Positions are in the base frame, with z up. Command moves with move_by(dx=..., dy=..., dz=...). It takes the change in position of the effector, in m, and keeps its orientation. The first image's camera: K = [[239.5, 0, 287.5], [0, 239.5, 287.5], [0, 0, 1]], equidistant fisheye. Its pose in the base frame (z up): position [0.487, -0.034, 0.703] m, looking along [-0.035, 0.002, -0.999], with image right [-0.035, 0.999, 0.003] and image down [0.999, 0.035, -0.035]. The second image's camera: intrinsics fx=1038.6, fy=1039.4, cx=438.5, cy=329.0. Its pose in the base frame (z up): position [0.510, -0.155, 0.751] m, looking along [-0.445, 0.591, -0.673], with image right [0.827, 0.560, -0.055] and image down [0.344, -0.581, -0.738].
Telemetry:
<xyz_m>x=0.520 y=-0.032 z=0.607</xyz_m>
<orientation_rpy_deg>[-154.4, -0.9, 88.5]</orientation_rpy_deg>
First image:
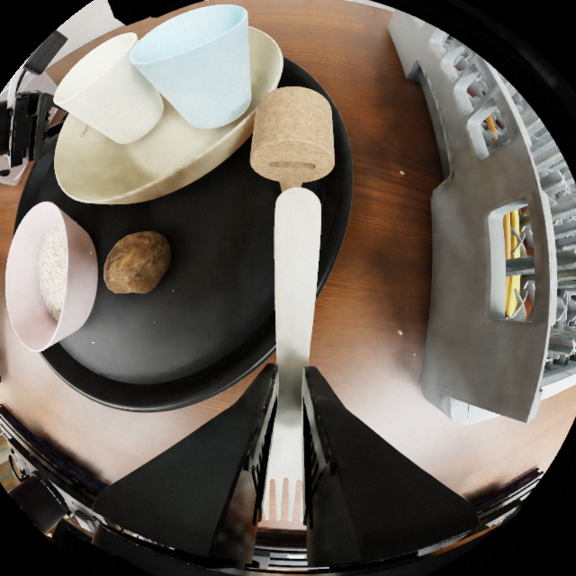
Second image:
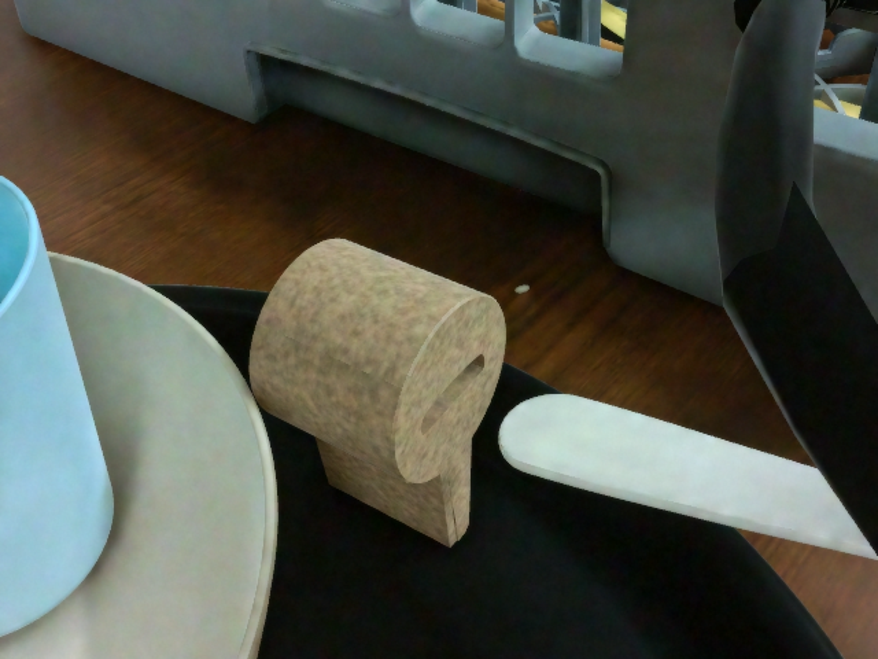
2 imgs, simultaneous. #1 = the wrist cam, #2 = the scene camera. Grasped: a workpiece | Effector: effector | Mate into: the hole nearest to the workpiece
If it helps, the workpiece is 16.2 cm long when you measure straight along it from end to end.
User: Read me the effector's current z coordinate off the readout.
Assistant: 0.607
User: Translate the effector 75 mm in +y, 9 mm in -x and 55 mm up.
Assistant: move_by(dx=-0.009, dy=0.075, dz=0.055)
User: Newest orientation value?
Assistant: [-154.4, -0.9, 88.5]
